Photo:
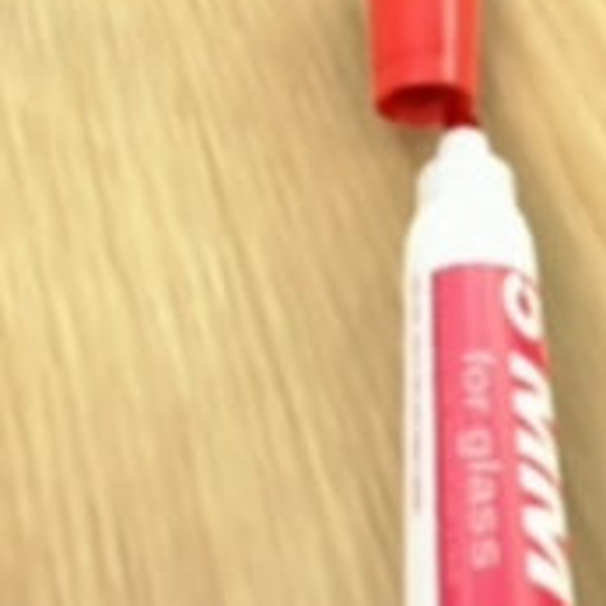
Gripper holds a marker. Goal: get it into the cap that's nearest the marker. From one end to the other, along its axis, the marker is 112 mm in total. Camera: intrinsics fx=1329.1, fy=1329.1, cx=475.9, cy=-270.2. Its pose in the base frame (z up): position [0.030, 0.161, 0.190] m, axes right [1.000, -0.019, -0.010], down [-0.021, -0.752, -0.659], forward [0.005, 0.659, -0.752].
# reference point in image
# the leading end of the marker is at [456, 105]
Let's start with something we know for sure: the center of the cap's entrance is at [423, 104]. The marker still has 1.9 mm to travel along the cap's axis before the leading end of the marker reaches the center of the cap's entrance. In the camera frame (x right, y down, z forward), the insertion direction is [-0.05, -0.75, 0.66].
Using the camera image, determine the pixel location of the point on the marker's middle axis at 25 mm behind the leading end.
[464, 259]

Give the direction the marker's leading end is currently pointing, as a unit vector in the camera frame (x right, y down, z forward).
[-0.05, -0.54, 0.84]

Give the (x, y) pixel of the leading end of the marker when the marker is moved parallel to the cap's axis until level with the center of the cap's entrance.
[455, 93]

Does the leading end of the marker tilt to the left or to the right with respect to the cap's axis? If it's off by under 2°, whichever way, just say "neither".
neither

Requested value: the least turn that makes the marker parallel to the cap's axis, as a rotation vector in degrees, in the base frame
[16, 0, -1]

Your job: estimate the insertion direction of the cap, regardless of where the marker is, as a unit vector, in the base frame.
[-0.03, 1.00, 0.00]

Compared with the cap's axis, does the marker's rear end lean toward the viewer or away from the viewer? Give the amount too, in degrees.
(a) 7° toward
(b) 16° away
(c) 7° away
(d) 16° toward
d

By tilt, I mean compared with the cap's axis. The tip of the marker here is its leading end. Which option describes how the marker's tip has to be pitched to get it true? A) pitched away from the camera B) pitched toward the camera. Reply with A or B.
B

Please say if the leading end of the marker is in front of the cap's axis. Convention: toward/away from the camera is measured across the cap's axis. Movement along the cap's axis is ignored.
yes

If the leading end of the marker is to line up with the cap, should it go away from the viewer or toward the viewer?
away
